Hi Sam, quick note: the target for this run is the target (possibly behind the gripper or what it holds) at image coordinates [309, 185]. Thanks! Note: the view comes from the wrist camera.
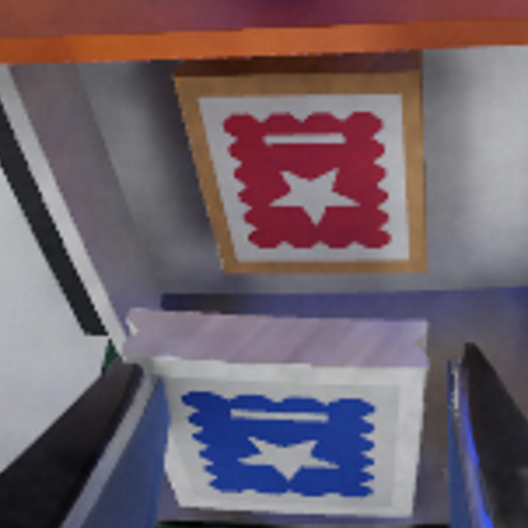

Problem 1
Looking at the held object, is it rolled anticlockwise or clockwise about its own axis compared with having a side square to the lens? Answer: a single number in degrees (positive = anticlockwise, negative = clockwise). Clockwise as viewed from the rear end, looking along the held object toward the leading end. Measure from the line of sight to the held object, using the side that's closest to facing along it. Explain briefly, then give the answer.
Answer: Across its leading end, its midline runs from (159, 399) to (418, 410)
Square to the camera, that would run from (158, 393) to (417, 415)
So it's rolled about 5° anticlockwise
Answer: 5
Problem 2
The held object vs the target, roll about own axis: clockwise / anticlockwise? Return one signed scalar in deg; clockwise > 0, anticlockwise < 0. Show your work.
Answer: Across its leading end, its midline runs from (159, 399) to (418, 410)
Matched to the target, that would run from (161, 402) to (418, 407)
So it's rolled about 3° clockwise
Answer: 3
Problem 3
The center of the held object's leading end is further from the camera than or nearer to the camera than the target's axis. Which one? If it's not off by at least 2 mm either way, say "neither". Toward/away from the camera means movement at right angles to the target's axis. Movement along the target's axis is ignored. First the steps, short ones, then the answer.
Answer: Leading end at (287, 407), target at (309, 185)
Gap along the axis ≈ 32.2 mm
Pushed straight on, it lands at (305, 207)
Its miss has a component of 22.3 px further from the camera
Scale that way ≈ 4.66 px/mm
Offset = 22.3 / 4.66 = 4.8 mm
Answer: further
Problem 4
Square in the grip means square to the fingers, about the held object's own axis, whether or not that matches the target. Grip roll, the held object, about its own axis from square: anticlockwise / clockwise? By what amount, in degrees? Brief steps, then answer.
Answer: Across its leading end, its midline runs from (159, 399) to (418, 410)
Square in the fingers, that would run from (160, 400) to (418, 408)
So it's rolled about 1° clockwise
Answer: 1° clockwise
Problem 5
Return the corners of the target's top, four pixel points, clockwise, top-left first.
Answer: (171, 73), (422, 71), (424, 275), (220, 274)
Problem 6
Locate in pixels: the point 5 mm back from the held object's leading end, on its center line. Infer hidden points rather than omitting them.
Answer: (285, 443)
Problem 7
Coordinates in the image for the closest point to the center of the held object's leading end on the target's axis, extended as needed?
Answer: (291, 388)
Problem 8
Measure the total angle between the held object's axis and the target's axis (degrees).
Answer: 1
